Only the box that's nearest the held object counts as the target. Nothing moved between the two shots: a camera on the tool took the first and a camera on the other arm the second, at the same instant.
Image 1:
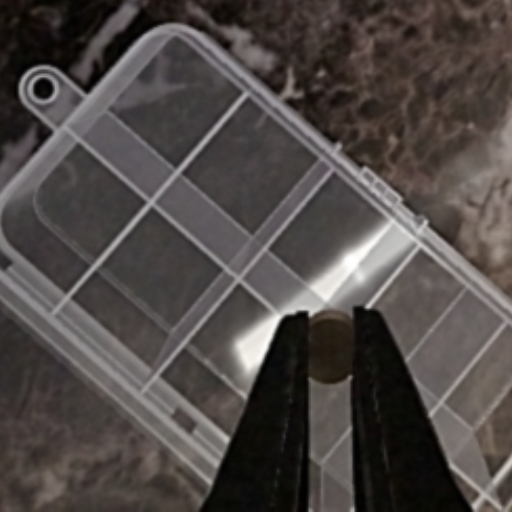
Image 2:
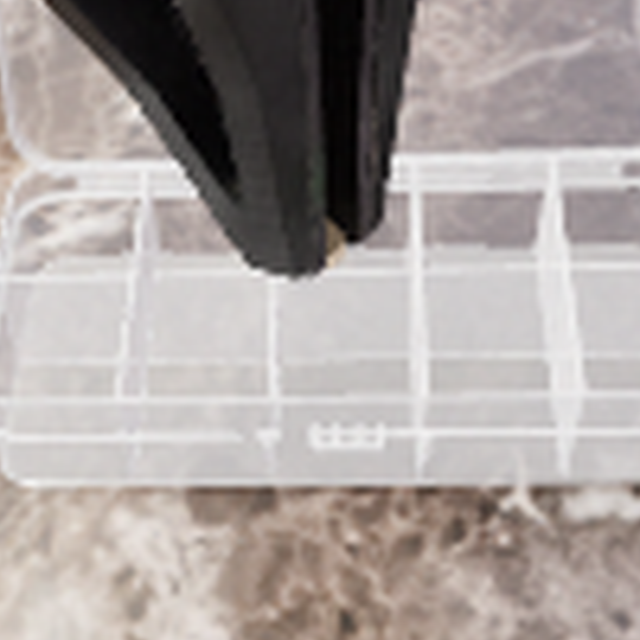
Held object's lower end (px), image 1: (329, 336)
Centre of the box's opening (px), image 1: (329, 261)
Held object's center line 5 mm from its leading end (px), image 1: (329, 353)
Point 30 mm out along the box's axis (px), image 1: (331, 362)
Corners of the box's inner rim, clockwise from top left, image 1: (333, 170), (417, 244), (326, 353), (240, 279)
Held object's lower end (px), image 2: (309, 257)
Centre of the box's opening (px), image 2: (347, 332)
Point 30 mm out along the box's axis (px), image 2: (350, 167)
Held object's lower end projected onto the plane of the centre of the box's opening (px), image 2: (310, 302)
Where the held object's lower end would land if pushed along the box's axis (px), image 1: (329, 308)

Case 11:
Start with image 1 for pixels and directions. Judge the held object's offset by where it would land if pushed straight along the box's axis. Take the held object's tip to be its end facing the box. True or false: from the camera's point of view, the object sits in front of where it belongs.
False

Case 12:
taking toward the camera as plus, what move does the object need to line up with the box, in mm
+9.8 mm

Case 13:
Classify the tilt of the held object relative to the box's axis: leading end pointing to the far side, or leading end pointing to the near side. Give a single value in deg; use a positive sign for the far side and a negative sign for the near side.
0

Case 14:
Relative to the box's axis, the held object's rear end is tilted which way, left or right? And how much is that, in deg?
0°

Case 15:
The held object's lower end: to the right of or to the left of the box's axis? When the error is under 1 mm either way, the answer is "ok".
ok
